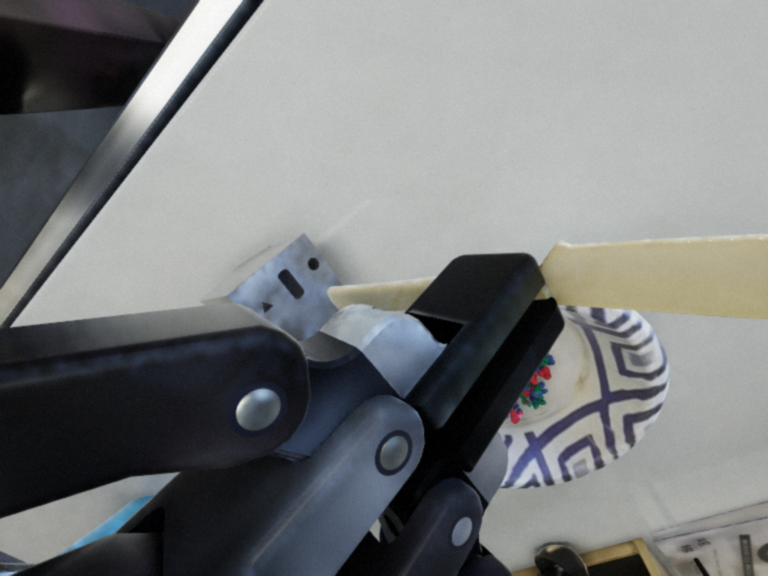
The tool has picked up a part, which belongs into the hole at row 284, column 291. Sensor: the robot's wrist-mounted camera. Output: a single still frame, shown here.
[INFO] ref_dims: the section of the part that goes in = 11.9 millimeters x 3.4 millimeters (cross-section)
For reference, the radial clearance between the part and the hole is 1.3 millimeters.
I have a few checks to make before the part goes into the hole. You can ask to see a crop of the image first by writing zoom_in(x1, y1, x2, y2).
zoom_in(240, 200, 410, 370)
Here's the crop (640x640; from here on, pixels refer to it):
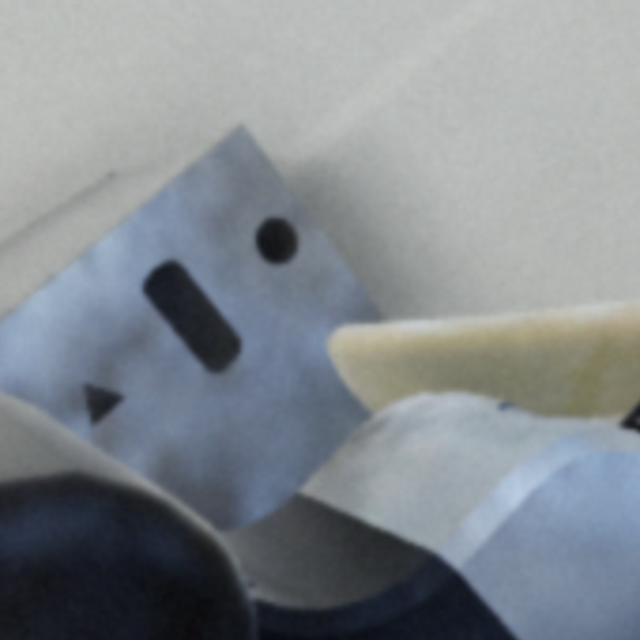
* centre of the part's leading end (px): [352, 377]
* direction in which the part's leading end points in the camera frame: [-0.66, 0.05, 0.75]
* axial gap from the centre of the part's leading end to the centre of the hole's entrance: 26 mm
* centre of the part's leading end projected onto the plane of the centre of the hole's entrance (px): [233, 388]
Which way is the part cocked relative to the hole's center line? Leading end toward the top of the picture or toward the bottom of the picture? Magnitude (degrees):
up, 1 deg
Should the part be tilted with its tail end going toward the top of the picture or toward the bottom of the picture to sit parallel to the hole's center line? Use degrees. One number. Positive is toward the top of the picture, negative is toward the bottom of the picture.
+1
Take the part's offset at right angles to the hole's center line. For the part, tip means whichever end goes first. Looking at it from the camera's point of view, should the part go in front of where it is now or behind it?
front
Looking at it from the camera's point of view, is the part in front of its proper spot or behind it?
behind
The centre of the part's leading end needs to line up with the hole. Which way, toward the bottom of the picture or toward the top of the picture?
up
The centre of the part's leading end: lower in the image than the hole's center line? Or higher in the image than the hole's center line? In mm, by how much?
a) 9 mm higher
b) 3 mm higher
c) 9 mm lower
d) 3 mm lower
c
